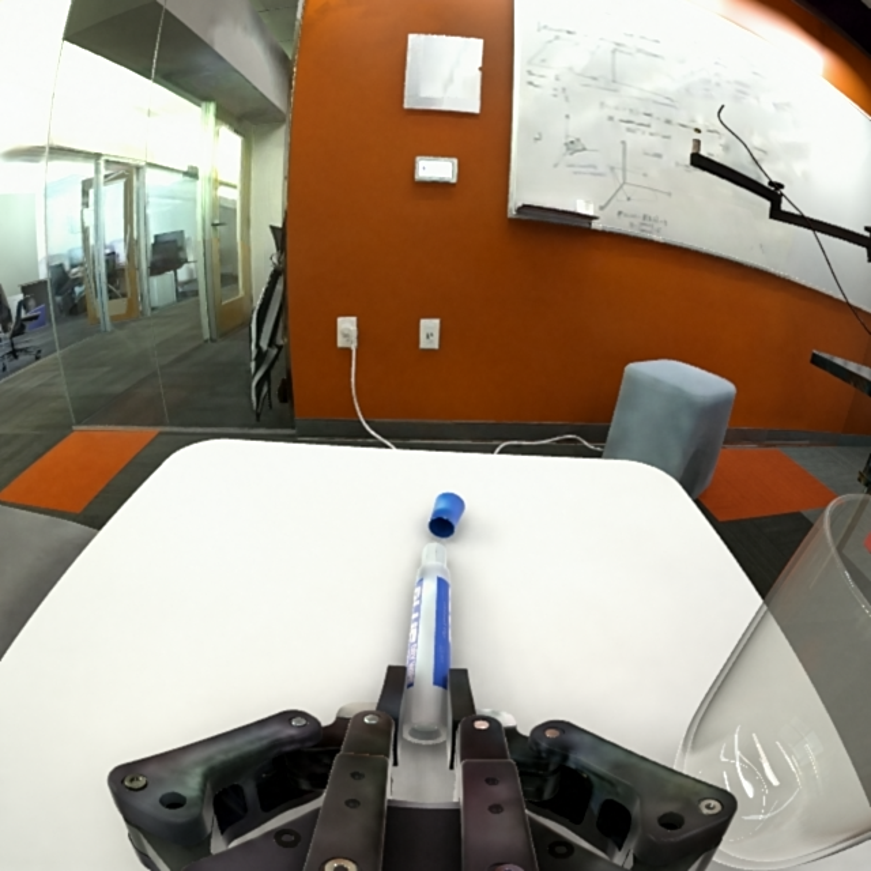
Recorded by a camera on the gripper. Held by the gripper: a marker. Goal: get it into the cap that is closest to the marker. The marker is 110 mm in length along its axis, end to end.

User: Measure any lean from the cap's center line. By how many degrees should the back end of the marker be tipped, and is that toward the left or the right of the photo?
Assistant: 10°, toward the left.
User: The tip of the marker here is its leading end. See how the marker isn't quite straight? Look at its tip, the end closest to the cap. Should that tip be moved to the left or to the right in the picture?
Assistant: Right
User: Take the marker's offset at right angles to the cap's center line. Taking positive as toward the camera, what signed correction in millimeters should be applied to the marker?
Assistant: +3.7 mm
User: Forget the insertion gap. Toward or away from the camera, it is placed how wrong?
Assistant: Too far away from the camera
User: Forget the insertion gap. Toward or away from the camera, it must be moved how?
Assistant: Toward the camera
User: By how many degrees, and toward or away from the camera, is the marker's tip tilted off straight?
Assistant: 7 degrees, away from the camera.
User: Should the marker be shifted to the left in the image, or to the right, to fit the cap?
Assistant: It should be shifted to the left.
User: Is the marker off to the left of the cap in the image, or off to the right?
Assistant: It's off to the right.
